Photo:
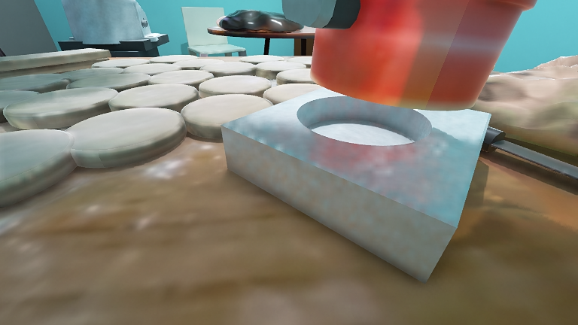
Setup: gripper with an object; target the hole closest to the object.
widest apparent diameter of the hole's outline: 136 px
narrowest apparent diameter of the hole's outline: 47 px
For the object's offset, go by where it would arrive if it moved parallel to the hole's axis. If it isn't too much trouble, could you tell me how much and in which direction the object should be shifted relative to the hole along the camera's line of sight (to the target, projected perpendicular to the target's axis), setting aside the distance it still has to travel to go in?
16.8 mm away from the camera
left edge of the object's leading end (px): [312, 72]
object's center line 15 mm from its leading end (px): [397, 45]
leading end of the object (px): [385, 84]
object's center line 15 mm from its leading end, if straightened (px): [394, 45]
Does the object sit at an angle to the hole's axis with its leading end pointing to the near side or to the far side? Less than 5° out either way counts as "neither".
neither
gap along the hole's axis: 21.2 mm
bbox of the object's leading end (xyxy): [309, 68, 474, 111]
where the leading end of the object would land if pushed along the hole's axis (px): [375, 129]
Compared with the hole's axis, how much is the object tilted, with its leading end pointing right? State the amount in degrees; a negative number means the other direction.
-4.2
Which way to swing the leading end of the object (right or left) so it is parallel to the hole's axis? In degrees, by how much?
4.2° right
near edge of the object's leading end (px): [385, 104]
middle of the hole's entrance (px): [360, 115]
